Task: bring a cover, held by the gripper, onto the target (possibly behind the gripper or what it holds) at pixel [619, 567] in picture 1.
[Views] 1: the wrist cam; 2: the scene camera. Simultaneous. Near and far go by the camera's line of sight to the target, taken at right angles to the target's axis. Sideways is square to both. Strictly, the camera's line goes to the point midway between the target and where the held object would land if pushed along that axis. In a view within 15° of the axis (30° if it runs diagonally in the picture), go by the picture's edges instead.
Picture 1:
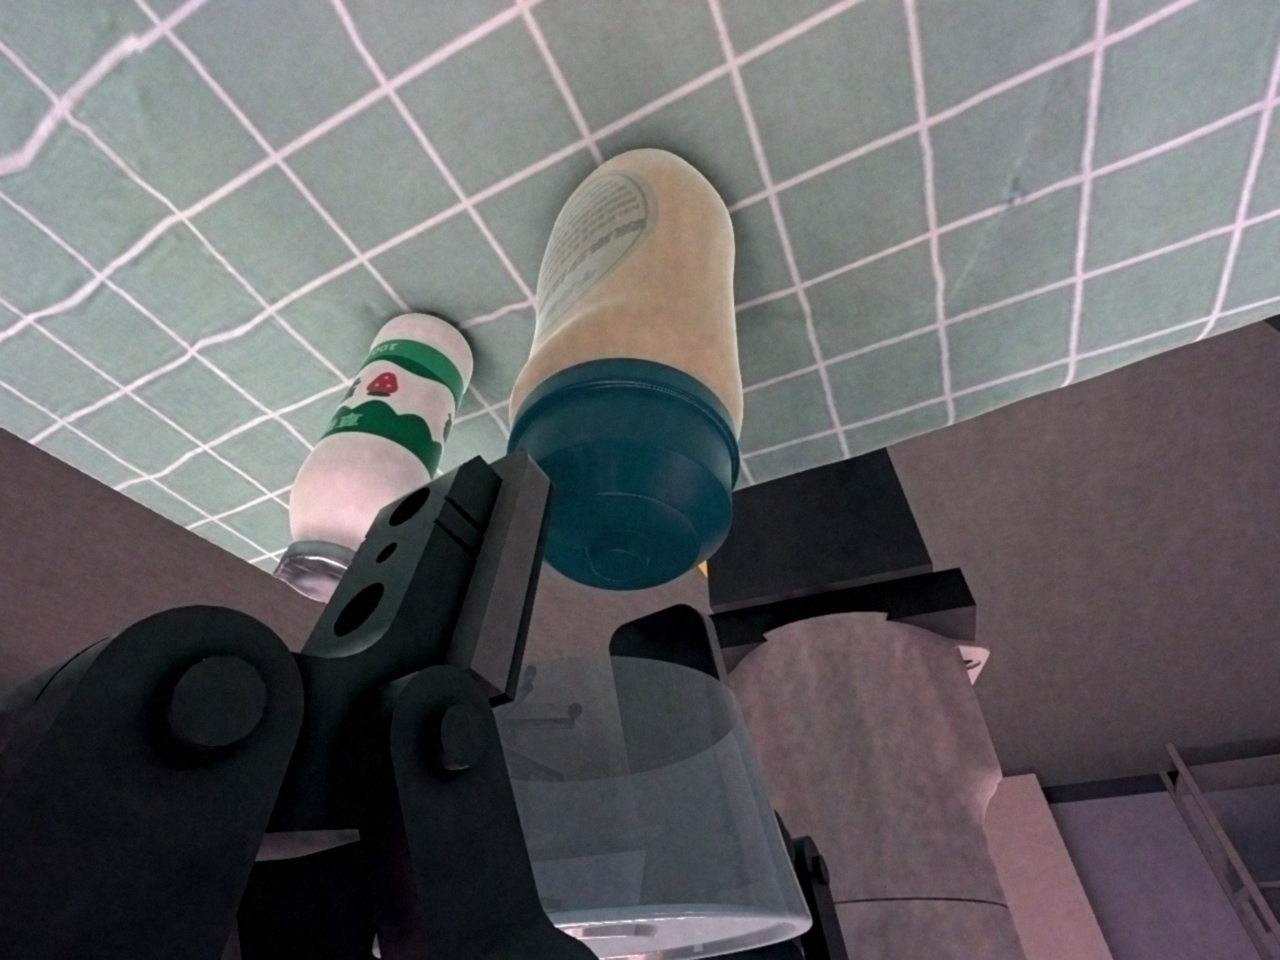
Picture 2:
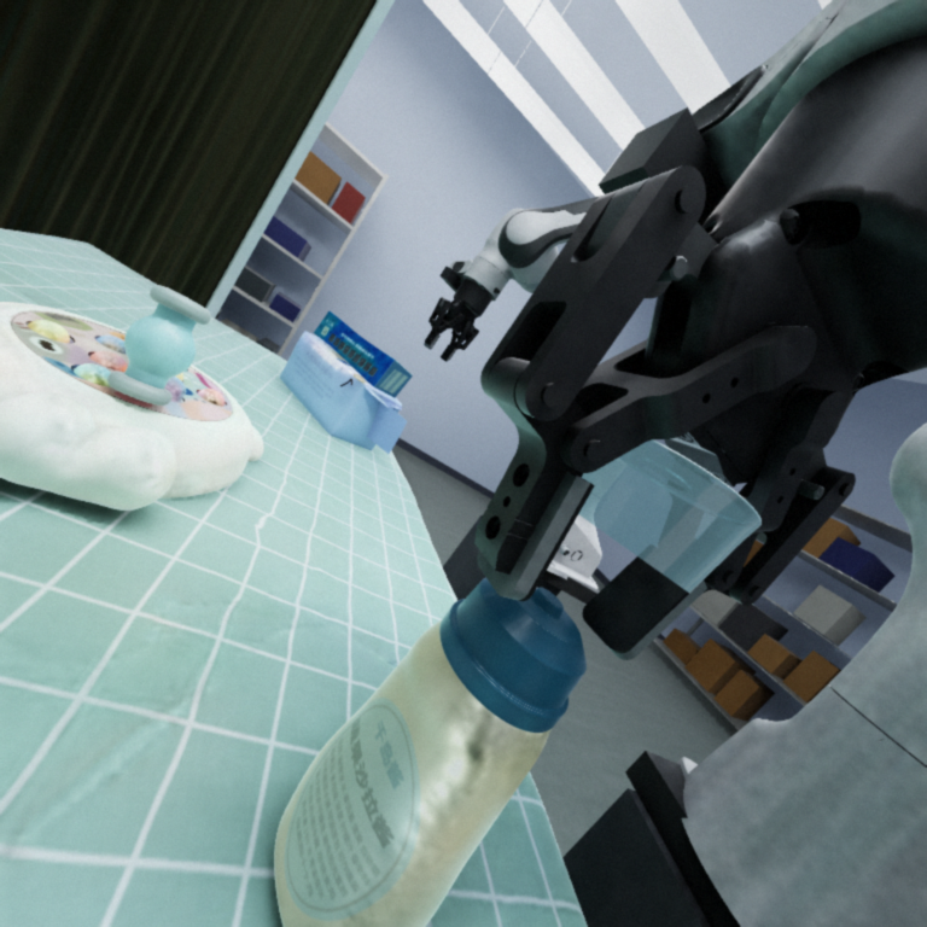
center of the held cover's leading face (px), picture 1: [582, 730]
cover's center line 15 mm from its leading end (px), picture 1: [584, 845]
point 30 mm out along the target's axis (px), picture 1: [611, 739]
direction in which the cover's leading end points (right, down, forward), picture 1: [-0.08, -0.72, 0.69]
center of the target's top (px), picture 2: [552, 597]
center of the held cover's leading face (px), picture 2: [615, 540]
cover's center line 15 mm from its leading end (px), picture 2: [644, 501]
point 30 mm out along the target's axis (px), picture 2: [609, 526]
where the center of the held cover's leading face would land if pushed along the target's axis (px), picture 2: [559, 608]
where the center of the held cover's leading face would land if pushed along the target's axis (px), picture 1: [594, 574]
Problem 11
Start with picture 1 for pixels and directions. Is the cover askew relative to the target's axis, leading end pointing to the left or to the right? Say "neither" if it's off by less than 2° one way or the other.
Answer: left
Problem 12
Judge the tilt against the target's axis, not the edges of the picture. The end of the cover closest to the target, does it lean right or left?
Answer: It leans left.
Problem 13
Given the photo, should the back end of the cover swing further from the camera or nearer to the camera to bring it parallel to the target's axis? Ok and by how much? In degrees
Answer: 0.9° further
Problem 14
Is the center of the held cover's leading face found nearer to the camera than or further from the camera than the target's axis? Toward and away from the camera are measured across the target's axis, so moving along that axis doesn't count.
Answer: further
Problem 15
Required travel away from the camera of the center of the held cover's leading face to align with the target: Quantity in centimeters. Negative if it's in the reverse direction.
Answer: -0.27
